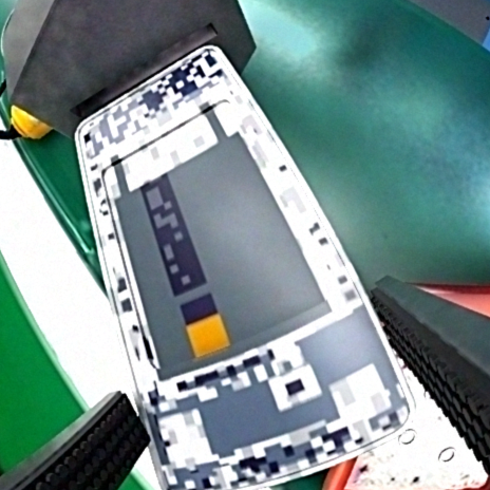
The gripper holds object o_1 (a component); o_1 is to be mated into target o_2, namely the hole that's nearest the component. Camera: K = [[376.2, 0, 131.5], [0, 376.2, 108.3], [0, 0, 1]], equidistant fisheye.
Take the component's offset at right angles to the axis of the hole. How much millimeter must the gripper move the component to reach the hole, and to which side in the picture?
2.2 mm to the right
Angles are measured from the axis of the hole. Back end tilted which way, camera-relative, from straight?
Toward the camera.
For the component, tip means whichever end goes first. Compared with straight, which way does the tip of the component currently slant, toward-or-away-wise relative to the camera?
Away from the camera
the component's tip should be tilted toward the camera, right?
yes
